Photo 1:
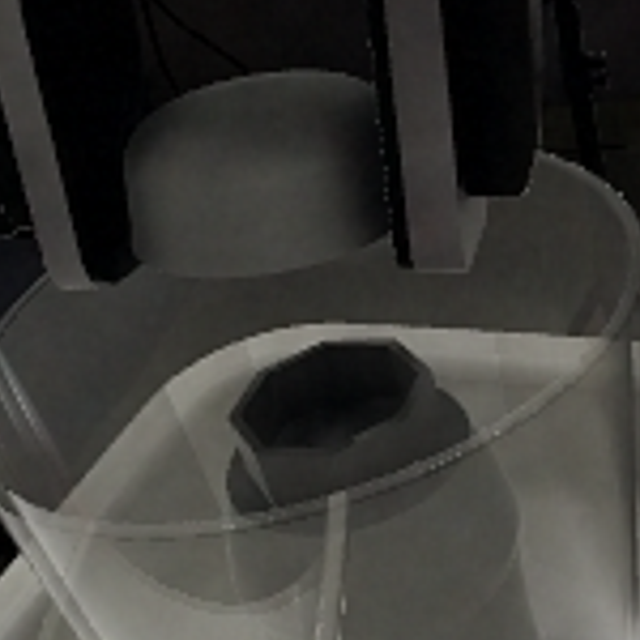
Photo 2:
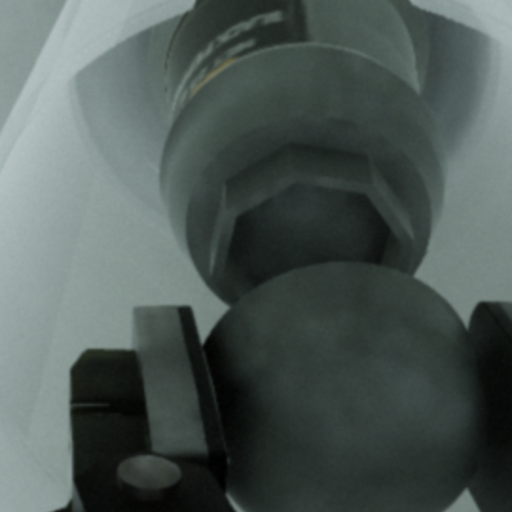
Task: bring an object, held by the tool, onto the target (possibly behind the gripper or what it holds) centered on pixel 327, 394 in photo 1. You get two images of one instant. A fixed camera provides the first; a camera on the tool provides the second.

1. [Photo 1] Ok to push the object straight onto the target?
Not yet. Swing the object's rear end 7 degrees to the left, pivoting on its leading end. Shift the object 1.9 mm away from the viewer. Then guide it straight on.
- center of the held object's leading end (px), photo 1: (273, 212)
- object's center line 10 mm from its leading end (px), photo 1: (256, 125)
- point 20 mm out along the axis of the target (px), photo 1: (281, 249)
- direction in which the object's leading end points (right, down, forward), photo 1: [0.14, 0.77, 0.62]
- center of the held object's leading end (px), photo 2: (333, 389)
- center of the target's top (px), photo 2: (311, 261)
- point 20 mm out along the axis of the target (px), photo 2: (322, 349)
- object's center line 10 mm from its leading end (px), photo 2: (350, 439)
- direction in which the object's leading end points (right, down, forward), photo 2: [0.01, -0.42, 0.91]
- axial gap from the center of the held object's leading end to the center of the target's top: 25.4 mm
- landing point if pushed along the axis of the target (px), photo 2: (318, 273)
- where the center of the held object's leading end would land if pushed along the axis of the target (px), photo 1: (333, 401)
